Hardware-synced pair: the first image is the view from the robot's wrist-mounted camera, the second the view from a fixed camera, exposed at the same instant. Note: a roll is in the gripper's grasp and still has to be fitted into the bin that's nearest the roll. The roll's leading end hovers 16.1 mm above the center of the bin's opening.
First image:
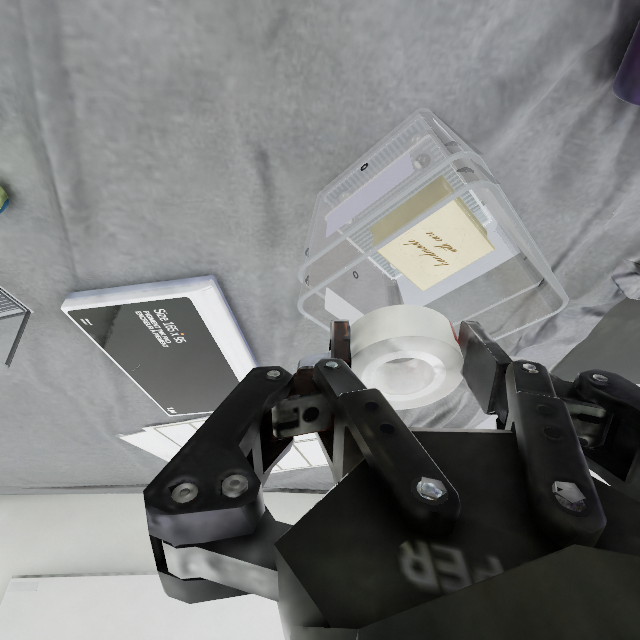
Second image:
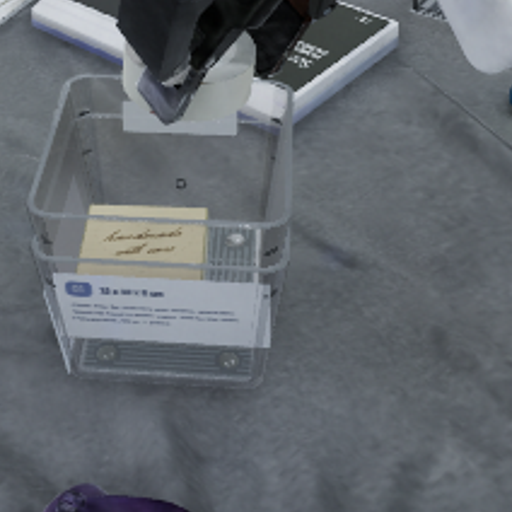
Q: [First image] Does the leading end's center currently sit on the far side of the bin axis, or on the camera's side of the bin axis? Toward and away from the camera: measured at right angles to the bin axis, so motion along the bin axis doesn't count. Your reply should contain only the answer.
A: Far side
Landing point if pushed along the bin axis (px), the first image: (392, 318)
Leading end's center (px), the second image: (186, 83)
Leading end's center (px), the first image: (397, 344)
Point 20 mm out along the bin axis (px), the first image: (443, 339)

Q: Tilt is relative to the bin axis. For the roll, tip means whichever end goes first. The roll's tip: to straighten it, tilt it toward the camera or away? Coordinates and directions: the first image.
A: Toward, by 6°.

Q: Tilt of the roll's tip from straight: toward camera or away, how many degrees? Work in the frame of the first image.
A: Away, 6°
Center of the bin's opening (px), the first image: (433, 306)
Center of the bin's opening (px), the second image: (168, 143)

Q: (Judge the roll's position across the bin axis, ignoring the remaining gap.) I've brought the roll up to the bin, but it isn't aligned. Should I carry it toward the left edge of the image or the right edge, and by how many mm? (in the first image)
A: The right edge, 20.7 mm

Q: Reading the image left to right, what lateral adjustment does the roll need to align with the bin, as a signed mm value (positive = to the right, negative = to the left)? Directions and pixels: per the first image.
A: +20.7 mm
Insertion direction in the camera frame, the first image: [-0.03, -0.77, 0.64]
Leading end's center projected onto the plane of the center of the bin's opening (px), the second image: (187, 115)
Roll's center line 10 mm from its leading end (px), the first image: (400, 361)
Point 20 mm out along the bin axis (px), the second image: (167, 101)

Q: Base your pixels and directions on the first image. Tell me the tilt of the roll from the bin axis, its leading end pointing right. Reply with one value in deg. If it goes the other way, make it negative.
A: 0
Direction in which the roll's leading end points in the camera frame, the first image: [0.01, -0.71, 0.71]
